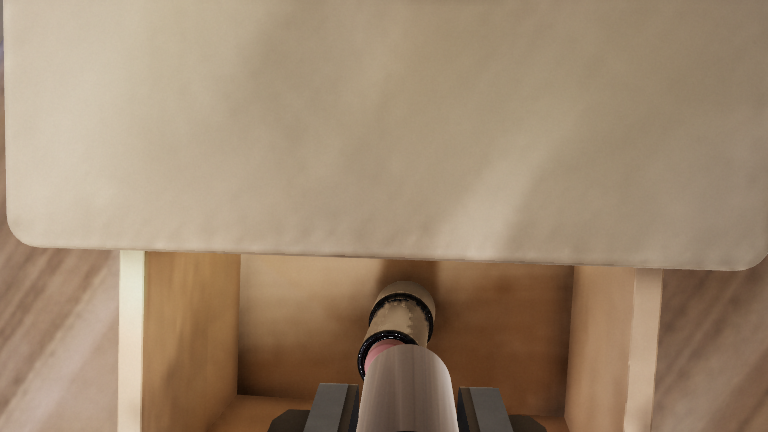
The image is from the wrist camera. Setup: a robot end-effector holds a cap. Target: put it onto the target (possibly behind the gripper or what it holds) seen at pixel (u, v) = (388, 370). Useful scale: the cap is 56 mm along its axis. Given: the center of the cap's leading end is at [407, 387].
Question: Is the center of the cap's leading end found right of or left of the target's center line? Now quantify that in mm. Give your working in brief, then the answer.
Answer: Leading end at [407, 387], target at [388, 370]
Gap along the axis ≈ 15.2 mm
Pushed straight on, it lands at [411, 368]
Its miss has a component of 22.1 px right
Scale that way ≈ 4.36 px/mm
Offset = 22.1 / 4.36 = 5.1 mm
Answer: 5.1 mm right

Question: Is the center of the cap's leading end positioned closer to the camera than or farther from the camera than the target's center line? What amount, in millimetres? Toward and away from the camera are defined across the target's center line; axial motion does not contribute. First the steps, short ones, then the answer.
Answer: Leading end at [407, 387], target at [388, 370]
Gap along the axis ≈ 15.2 mm
Pushed straight on, it lands at [411, 368]
Its miss has a component of 8.6 px closer to the camera
Scale that way ≈ 4.25 px/mm
Offset = 8.6 / 4.25 = 2.0 mm
Answer: 2.0 mm closer

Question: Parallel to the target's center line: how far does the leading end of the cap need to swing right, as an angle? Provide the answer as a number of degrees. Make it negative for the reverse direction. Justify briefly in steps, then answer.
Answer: Leading end at [407, 387]
20 mm back along its center line: [407, 416]
If it were straight, that would be at [401, 416]
The difference has a component of 6.0 px right
At about 5.29 px/mm, that's 6.0 / 5.29 = 1.1 mm
Its back end leans asin(1.1 / 20) = 3° that way, so its leading end points left
Answer: +3
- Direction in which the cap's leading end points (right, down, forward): [0.03, -0.08, 1.00]
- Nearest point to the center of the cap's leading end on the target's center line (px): [382, 389]
